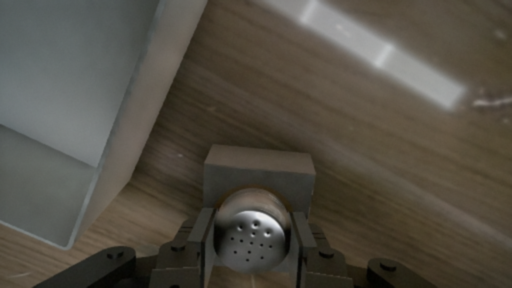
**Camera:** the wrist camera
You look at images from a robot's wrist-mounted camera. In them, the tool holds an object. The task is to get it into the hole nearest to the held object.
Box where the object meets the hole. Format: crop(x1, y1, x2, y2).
crop(200, 168, 320, 288)
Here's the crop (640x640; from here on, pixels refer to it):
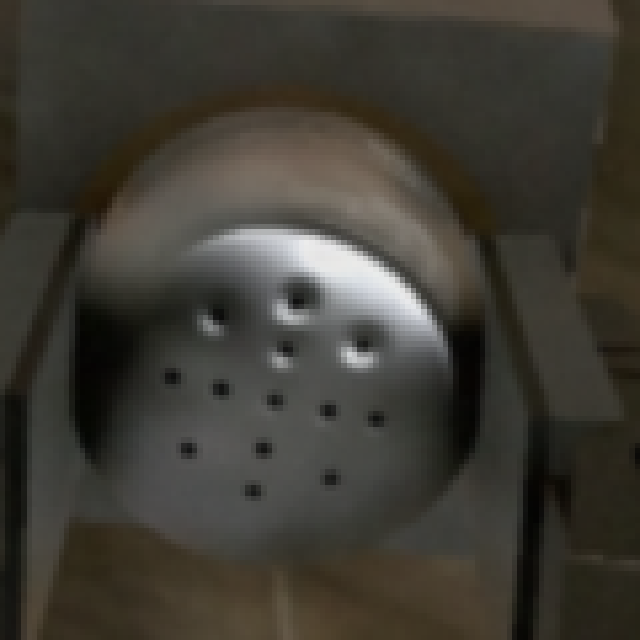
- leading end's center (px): (281, 287)
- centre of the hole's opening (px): (283, 285)
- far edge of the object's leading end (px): (267, 460)
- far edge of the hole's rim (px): (270, 442)
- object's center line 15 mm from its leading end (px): (276, 367)
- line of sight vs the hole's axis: 34°
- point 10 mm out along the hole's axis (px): (278, 351)
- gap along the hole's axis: 0.006 m
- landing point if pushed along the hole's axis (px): (284, 251)
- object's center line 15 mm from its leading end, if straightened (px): (272, 394)
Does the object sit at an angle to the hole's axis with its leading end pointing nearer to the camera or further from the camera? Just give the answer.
further
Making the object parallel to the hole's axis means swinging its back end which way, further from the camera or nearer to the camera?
further
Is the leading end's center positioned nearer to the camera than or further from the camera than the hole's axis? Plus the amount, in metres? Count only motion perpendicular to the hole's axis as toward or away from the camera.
nearer, 0.004 m
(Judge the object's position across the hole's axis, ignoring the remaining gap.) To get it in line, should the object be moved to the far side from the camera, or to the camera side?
To the far side from the camera, 4 mm.
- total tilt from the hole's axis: 10°
